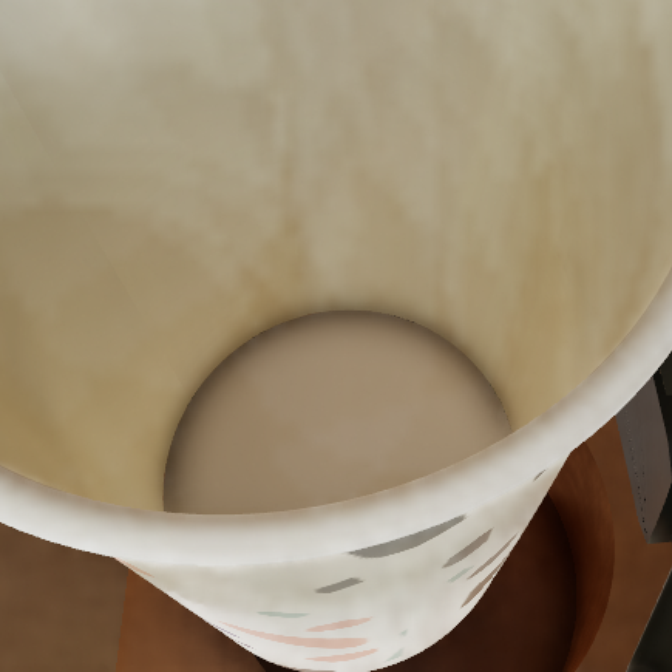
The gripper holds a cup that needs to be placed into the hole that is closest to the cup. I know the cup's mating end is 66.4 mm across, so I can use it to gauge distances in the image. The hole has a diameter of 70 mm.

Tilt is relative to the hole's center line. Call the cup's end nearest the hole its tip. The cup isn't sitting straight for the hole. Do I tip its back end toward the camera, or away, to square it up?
Away
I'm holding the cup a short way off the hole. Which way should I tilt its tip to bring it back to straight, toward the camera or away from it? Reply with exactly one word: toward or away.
toward
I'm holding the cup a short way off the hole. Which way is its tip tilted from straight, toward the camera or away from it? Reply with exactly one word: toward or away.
away
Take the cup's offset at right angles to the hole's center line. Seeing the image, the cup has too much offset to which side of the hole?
The left
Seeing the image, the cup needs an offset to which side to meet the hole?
The right
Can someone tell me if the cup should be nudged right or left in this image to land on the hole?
It should be nudged right.
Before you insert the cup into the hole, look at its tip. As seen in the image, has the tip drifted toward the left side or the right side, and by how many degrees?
The right side, 6 degrees
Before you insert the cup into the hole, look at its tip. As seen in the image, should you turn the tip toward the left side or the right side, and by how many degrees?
The left side, 6 degrees
